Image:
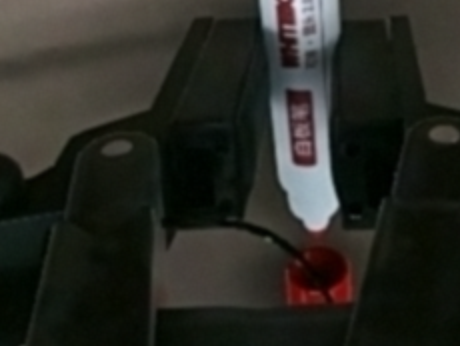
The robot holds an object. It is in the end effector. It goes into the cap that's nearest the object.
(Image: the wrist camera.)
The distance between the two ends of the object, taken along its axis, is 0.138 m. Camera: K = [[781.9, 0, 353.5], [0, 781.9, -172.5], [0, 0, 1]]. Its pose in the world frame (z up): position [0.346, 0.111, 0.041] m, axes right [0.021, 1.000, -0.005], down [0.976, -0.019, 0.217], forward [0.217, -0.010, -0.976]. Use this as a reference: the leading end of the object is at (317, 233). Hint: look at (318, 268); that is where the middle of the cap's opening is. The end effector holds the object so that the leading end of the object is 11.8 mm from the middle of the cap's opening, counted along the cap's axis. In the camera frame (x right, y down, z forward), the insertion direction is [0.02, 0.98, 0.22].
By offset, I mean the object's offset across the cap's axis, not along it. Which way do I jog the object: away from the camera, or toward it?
away
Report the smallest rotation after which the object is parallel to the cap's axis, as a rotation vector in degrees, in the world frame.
[0, -15, 0]
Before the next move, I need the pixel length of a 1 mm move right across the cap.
3.8
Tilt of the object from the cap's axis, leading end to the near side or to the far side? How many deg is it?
15° to the far side
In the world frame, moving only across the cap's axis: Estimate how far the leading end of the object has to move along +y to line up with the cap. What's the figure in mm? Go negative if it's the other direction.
-0.2
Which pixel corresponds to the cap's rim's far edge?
(317, 249)
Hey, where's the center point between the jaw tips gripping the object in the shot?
(303, 61)
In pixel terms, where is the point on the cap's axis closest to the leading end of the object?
(316, 229)
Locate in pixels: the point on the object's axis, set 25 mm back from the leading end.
(312, 168)
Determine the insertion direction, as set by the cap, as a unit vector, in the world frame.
[1.00, 0.00, 0.00]
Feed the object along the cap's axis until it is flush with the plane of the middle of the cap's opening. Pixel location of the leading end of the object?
(318, 272)
